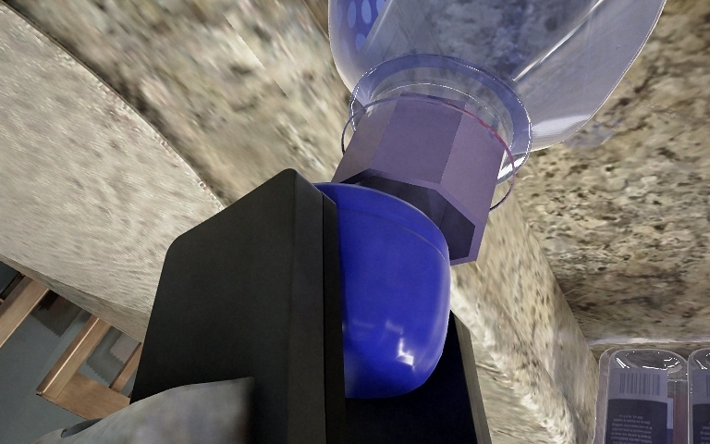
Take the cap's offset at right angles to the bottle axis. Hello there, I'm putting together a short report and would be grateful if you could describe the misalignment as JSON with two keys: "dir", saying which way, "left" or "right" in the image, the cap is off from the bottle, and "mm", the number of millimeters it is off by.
{"dir": "left", "mm": 7}
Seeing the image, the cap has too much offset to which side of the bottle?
The left
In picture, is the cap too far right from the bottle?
No
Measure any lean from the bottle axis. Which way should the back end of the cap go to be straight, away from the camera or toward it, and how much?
Away from the camera, 3 degrees.
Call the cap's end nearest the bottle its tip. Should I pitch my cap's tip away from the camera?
No.
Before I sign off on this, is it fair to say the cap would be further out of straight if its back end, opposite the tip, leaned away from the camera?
No
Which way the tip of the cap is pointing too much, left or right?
It points too much to the left.
